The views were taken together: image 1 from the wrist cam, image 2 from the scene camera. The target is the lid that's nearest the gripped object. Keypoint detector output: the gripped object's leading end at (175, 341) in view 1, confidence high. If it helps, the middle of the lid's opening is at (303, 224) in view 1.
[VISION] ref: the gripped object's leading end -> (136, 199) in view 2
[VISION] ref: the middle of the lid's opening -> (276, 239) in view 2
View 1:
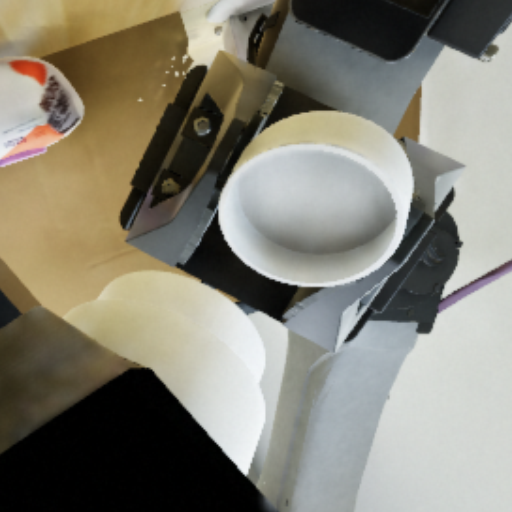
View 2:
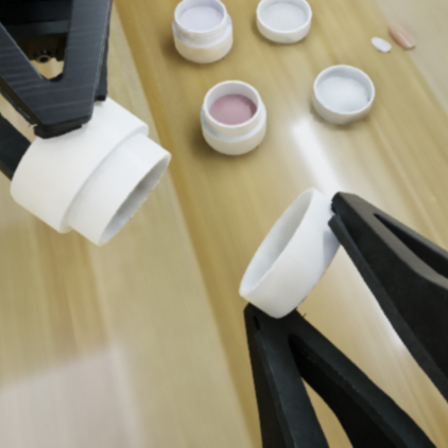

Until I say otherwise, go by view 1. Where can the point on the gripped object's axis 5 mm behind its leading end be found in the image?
(163, 363)
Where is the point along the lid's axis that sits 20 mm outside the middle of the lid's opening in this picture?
(274, 297)
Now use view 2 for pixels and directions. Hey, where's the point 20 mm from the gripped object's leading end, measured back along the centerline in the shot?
(71, 153)
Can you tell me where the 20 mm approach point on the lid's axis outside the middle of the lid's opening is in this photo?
(213, 195)
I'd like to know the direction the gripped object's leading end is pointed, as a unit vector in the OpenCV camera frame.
[0.81, 0.58, 0.02]
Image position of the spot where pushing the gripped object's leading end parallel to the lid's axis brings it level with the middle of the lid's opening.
(249, 276)
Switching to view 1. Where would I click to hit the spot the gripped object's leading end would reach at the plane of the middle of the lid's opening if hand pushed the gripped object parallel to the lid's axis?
(241, 209)
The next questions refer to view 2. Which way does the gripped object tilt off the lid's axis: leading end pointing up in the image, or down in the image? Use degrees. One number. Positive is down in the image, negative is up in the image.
1
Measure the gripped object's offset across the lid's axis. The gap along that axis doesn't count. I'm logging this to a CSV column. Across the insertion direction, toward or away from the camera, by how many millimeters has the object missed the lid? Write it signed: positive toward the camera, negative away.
-2.4
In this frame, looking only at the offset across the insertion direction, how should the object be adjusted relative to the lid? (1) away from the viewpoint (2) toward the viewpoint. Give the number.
2
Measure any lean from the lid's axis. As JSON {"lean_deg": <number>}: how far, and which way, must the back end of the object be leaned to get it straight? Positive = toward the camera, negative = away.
{"lean_deg": 5}
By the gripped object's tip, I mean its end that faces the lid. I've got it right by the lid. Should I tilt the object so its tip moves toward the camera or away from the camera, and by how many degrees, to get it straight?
Tip away from the camera, 5°
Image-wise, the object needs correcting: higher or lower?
Higher
